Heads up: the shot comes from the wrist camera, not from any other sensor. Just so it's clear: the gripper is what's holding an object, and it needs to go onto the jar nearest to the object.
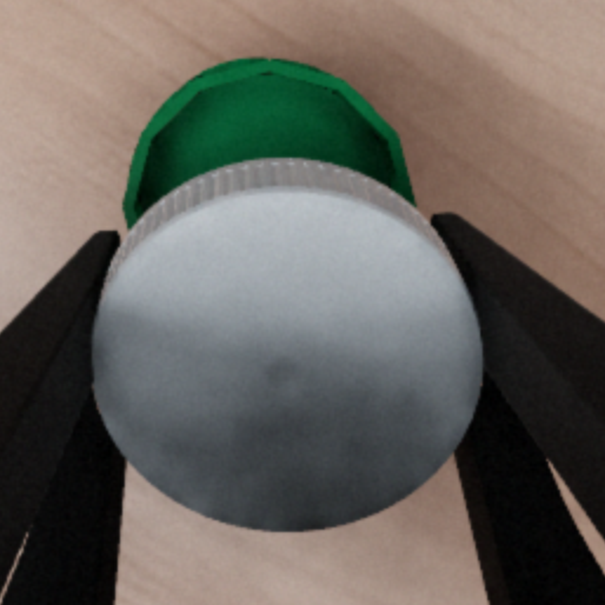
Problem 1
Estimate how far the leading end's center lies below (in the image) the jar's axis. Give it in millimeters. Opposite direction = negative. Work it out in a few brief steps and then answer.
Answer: Leading end at (279, 330), jar at (267, 208)
Gap along the axis ≈ 7.4 mm
Pushed straight on, it lands at (275, 312)
Its miss has a component of 103.8 px down in the image
Scale that way ≈ 8.13 px/mm
Offset = 103.8 / 8.13 = 12.8 mm
So: +12.8
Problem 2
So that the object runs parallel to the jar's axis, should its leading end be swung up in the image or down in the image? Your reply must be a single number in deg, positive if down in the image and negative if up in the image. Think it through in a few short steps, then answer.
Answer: Leading end at (279, 330)
10 mm back along its center line: (284, 379)
If it were straight, that would be at (286, 358)
The difference has a component of 21.5 px down in the image
At about 9.58 px/mm, that's 21.5 / 9.58 = 2.2 mm
Its back end leans asin(2.2 / 10) = 13° that way, so its leading end points up in the image
So: +13
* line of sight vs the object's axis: 30 degrees
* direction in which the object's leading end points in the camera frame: [0.06, -0.31, 0.95]
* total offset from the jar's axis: 12.8 mm
